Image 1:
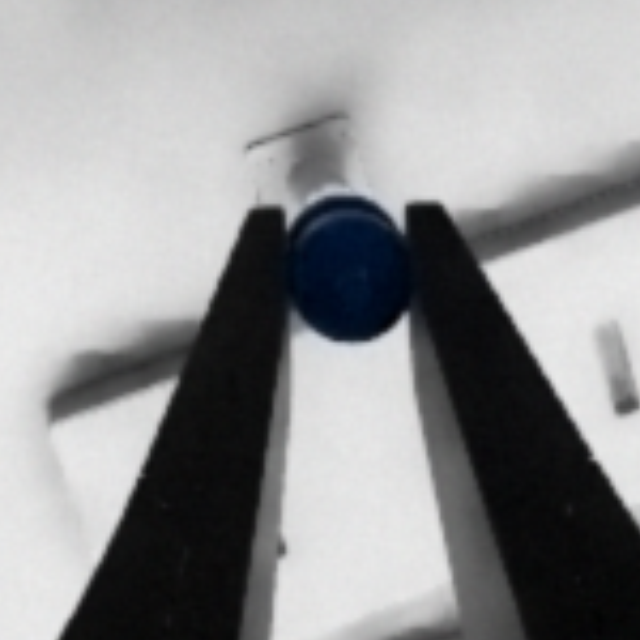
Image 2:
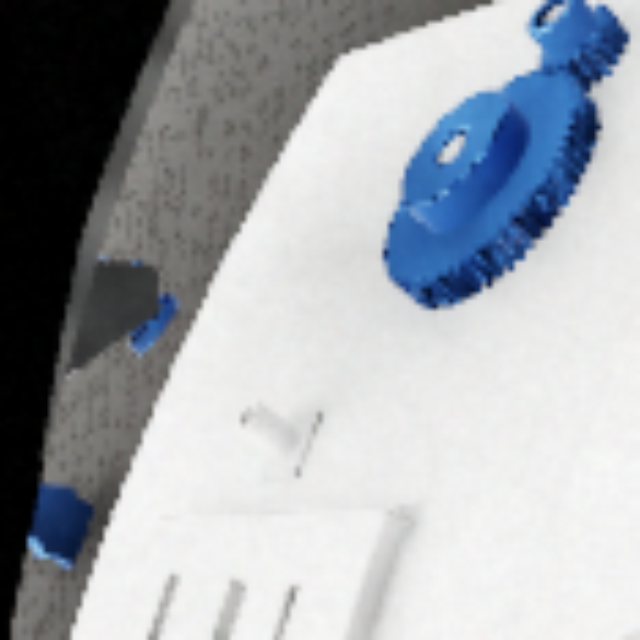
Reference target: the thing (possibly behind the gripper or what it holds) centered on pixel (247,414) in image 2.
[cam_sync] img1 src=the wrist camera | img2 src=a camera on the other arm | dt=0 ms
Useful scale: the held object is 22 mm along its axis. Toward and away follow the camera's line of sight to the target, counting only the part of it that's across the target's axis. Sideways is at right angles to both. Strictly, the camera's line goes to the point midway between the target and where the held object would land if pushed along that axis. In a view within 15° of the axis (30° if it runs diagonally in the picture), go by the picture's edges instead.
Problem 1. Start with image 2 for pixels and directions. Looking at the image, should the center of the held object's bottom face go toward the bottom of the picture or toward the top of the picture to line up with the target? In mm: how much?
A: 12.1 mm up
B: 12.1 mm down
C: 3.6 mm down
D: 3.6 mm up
C
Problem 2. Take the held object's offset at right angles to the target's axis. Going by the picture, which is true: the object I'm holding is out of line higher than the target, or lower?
higher
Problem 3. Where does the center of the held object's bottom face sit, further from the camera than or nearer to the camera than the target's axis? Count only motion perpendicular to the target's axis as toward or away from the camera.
Further
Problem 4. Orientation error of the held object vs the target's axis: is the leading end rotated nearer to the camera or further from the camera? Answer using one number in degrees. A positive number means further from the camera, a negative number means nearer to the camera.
-9.4
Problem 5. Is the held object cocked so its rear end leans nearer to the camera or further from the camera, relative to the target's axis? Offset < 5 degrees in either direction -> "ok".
Further
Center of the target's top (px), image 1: (331, 208)
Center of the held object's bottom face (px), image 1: (343, 255)
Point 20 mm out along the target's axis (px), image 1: (364, 252)
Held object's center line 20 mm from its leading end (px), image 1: (355, 290)
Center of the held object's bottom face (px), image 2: (158, 328)
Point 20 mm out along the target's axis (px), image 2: (189, 372)
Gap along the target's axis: 31.4 mm
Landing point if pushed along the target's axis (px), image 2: (248, 395)
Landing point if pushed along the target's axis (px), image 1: (295, 186)
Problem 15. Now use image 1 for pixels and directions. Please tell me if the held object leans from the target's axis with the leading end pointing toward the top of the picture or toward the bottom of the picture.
Down
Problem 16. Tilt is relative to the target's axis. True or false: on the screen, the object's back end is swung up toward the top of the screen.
True
